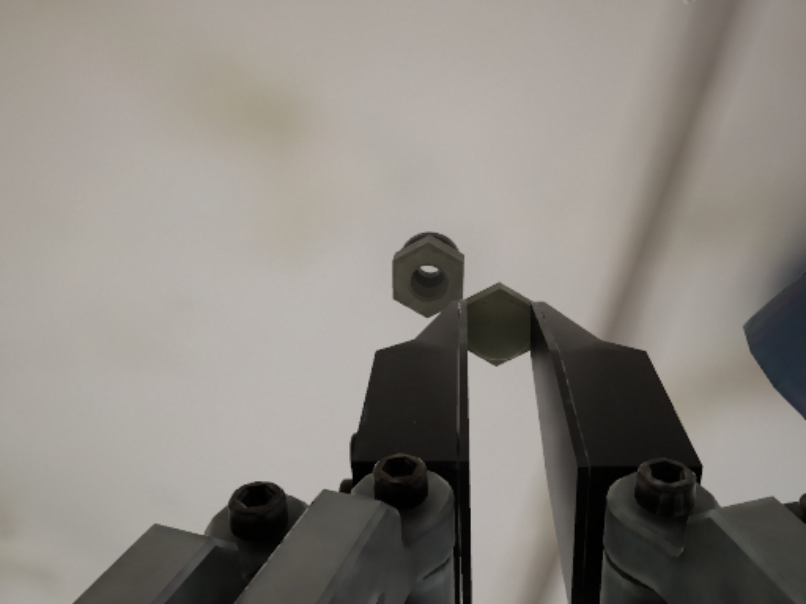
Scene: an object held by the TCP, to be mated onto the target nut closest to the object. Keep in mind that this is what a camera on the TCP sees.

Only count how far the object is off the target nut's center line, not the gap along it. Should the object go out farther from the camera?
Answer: No
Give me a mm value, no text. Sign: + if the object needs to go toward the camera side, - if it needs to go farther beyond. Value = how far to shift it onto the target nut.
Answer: 1.6
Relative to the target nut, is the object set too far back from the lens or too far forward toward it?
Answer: Too far back from the lens, 1.6 mm.
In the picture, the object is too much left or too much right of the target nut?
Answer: Too much right
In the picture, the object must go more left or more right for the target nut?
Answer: More left
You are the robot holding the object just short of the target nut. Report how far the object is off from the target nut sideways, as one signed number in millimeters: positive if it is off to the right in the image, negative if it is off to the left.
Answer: +13.3 mm
